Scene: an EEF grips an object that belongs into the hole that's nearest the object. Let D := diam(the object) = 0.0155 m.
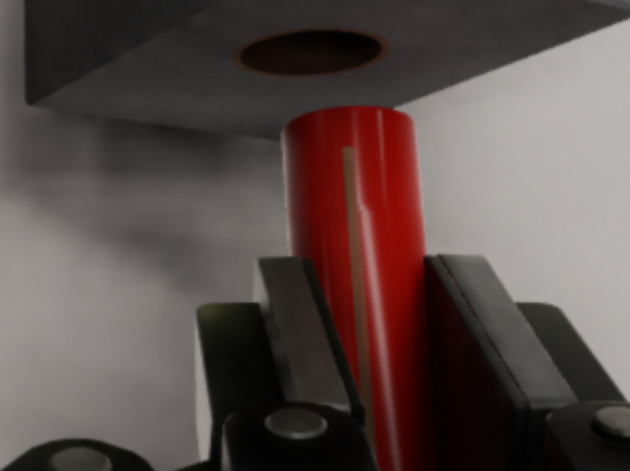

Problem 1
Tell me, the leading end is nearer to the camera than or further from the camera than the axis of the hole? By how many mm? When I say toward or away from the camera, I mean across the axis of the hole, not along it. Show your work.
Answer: Leading end at [347, 127], hole at [310, 53]
Gap along the axis ≈ 7.0 mm
Pushed straight in, it lands at [343, 70]
Its miss has a component of 19.3 px further from the camera
Scale that way ≈ 2.61 px/mm
Offset = 19.3 / 2.61 = 7.4 mm
Answer: 7.4 mm further

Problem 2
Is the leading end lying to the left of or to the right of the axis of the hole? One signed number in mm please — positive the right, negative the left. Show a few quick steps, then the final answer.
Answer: Leading end at [347, 127], hole at [310, 53]
Gap along the axis ≈ 7.0 mm
Pushed straight in, it lands at [343, 70]
Its miss has a component of 31.8 px to the right
Scale that way ≈ 8.71 px/mm
Offset = 31.8 / 8.71 = 3.7 mm
Answer: +3.7

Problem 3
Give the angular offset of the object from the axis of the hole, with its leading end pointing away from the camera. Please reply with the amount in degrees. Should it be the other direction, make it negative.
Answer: +4

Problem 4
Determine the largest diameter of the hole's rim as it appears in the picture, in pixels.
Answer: 143

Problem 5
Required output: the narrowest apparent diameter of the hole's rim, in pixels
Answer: 44

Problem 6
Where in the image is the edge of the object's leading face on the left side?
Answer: [281, 131]

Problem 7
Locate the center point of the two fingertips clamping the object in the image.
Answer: [358, 333]

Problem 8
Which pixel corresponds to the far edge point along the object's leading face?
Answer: [348, 147]

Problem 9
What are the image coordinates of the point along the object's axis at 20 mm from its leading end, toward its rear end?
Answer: [360, 295]

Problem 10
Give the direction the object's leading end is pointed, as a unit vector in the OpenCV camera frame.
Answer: [-0.01, -0.93, 0.36]

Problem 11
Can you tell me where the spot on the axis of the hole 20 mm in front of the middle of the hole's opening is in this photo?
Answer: [322, 225]

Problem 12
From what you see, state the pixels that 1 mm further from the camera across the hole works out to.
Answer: 2.7

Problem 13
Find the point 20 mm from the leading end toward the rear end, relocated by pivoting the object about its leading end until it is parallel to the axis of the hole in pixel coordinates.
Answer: [360, 297]

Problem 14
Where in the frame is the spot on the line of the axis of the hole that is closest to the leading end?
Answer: [314, 112]
